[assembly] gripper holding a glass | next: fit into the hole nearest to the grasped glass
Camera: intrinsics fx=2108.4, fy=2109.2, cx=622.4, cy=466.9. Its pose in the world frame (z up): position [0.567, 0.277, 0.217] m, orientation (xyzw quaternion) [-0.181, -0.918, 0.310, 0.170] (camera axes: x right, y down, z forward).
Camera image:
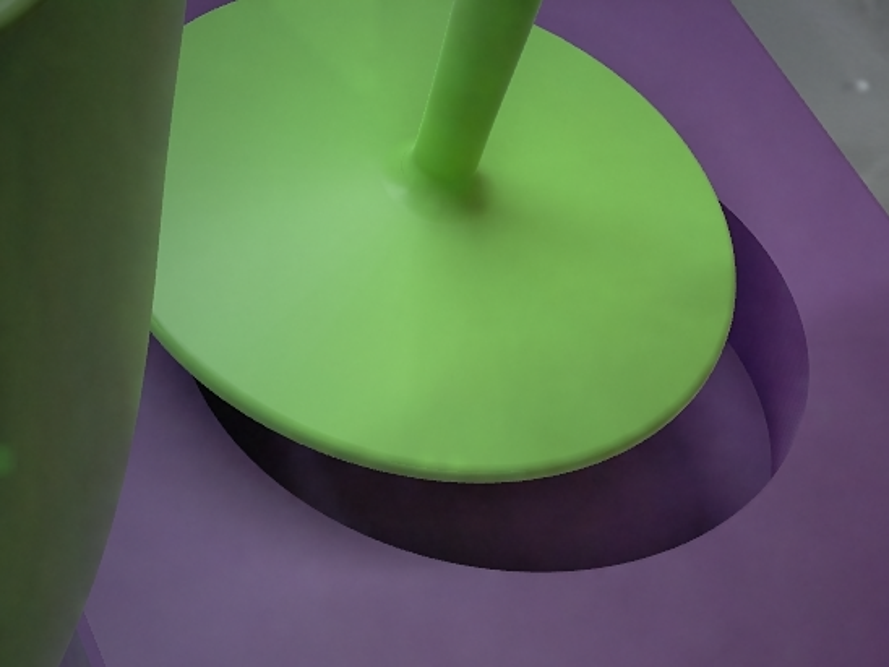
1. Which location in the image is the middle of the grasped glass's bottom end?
(425, 219)
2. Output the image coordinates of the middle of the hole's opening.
(501, 316)
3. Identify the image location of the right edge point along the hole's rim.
(809, 380)
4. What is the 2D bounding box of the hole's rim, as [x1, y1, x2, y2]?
[178, 102, 809, 571]
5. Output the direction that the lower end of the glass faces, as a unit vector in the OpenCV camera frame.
[-0.29, 0.58, 0.76]
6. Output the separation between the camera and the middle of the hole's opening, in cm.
25.4 cm
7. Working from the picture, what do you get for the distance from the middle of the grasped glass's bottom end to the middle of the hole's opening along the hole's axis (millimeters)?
11.5 mm
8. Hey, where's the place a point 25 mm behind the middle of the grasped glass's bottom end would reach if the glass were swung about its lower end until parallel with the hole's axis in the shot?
(455, 50)
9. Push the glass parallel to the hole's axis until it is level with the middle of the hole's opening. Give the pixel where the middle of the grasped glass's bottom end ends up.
(413, 288)
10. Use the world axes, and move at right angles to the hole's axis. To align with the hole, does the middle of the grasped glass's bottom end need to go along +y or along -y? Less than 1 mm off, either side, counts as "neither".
+y
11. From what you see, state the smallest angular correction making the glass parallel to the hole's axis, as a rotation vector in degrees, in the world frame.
[5, 4, 0]
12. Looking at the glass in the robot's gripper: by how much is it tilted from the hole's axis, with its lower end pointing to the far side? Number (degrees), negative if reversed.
2
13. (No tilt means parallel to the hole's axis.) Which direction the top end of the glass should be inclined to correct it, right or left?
It should be inclined to the left.
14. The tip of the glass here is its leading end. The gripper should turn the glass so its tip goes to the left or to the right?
So the tip goes to the right.
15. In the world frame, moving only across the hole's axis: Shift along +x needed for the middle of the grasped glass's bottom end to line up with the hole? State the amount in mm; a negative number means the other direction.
-8.6
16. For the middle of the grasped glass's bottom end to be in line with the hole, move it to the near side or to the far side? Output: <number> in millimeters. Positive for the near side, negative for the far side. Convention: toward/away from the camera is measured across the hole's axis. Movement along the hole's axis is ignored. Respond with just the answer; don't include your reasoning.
1.4
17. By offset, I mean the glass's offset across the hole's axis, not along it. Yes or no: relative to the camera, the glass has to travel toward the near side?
Yes
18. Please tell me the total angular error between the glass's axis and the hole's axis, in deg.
6 deg
